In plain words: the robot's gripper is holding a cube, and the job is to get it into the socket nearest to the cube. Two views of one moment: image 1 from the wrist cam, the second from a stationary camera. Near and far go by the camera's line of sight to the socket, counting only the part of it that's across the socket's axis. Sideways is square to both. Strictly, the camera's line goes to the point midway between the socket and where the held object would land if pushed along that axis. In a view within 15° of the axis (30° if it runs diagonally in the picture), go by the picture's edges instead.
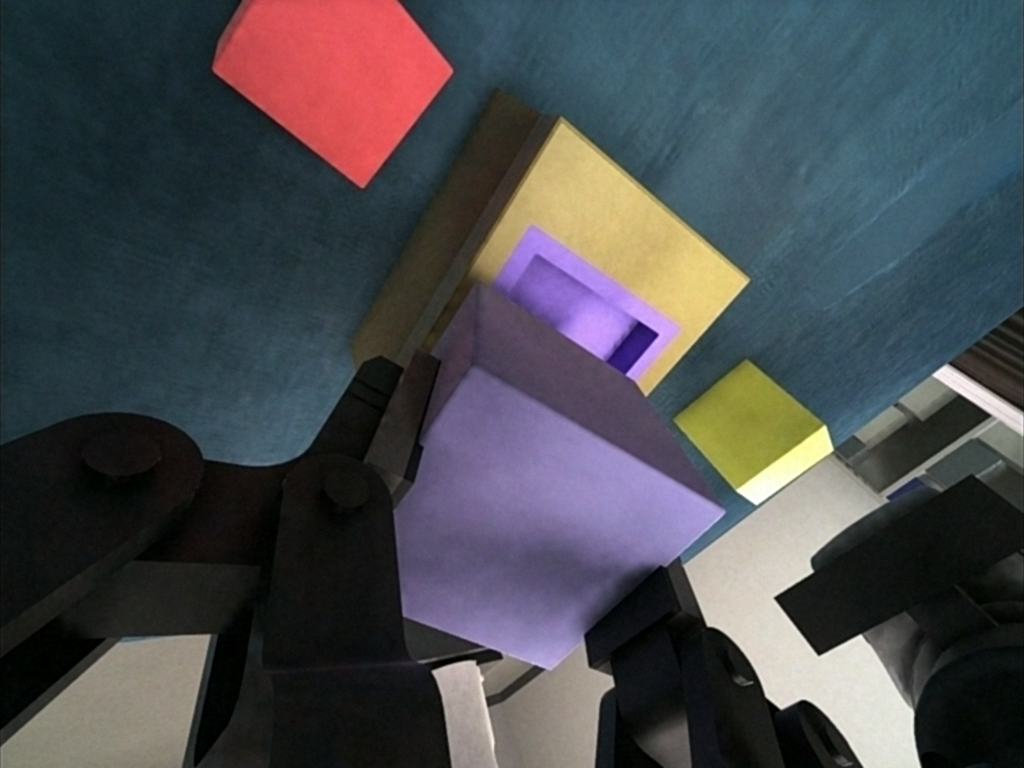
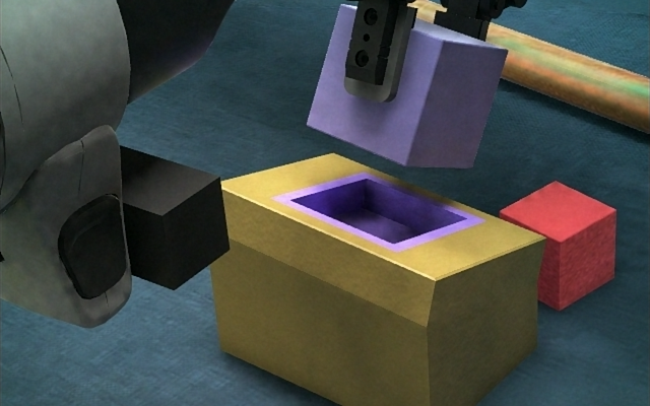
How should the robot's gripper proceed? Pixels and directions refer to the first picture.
Tilt the cube's tail end 5° to the right and 9° away from the viewer, pivoting on its leading end. Shift the cube 17.3 mm to the right and 6.7 mm away from the viewer. Then guide it straight in.
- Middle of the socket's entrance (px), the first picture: (552, 363)
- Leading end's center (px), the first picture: (507, 406)
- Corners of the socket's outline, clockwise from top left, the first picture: (535, 252), (660, 334), (565, 445), (442, 392)
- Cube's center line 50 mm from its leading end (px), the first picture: (520, 550)
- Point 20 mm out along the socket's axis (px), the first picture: (572, 398)
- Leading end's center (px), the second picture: (389, 147)
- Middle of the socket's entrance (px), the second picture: (379, 209)
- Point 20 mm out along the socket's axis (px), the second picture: (388, 161)
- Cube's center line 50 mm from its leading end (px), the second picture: (425, 27)
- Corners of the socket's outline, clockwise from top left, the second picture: (289, 200), (366, 178), (468, 218), (393, 244)
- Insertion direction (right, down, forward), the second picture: [-0.15, 0.93, 0.34]
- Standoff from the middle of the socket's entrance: 20.1 mm
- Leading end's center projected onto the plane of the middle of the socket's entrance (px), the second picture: (381, 194)
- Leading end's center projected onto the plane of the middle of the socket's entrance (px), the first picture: (495, 368)
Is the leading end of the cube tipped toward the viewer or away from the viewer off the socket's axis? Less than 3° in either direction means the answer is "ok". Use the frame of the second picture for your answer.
Toward
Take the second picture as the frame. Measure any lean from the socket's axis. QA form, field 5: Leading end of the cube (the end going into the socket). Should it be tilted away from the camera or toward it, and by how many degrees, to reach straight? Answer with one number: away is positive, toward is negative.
8°
